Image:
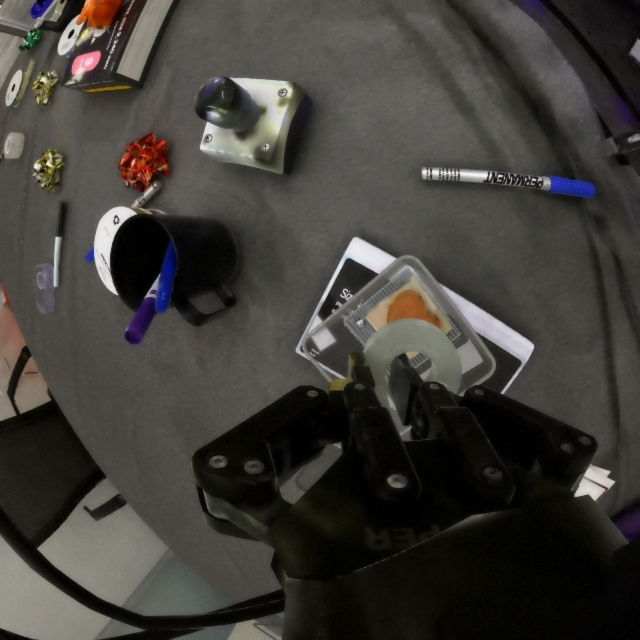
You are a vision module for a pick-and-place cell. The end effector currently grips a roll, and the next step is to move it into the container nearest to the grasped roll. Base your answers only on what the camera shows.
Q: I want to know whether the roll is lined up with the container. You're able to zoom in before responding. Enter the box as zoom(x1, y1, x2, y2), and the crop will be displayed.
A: zoom(190, 120, 560, 490)
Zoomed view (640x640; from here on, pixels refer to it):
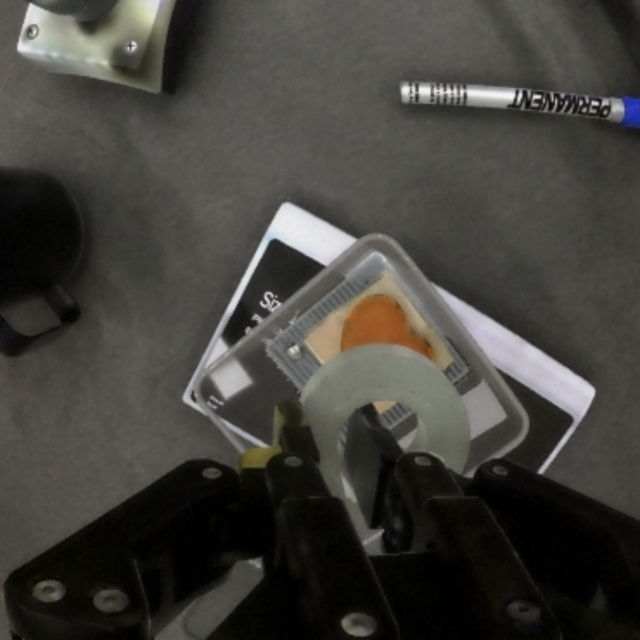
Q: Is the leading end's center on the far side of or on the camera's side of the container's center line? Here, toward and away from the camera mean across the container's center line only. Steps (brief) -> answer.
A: Leading end at (377, 423), container at (360, 411)
Gap along the axis ≈ 27.7 mm
Pushed straight in, it lands at (378, 395)
Its miss has a component of 16.6 px towards the camera
Scale that way ≈ 2.51 px/mm
Offset = 16.6 / 2.51 = 6.6 mm
Answer: Camera's side
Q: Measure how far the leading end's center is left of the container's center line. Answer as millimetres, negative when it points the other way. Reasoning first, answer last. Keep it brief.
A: Leading end at (377, 423), container at (360, 411)
Gap along the axis ≈ 27.7 mm
Pushed straight in, it lands at (378, 395)
Its miss has a component of 16.3 px right
Scale that way ≈ 2.65 px/mm
Offset = 16.3 / 2.65 = 6.2 mm
Answer: -6.2
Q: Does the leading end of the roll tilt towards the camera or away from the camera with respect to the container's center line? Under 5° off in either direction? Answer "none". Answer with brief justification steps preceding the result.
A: Leading end at (377, 423)
10 mm back along its center line: (380, 434)
If it were straight, that would be at (376, 435)
The difference has a component of 1.7 px towards the camera
At about 2.96 px/mm, that's 1.7 / 2.96 = 0.6 mm
Its back end leans asin(0.6 / 10) = 3° that way, so its leading end points away from the camera
Answer: none
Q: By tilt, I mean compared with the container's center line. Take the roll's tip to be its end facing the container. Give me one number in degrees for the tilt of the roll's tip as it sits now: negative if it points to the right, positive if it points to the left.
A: +6°
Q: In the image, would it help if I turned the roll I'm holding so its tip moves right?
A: Yes
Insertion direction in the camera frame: [0.26, -0.25, 0.93]
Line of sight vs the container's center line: 21°
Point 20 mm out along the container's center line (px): (358, 431)
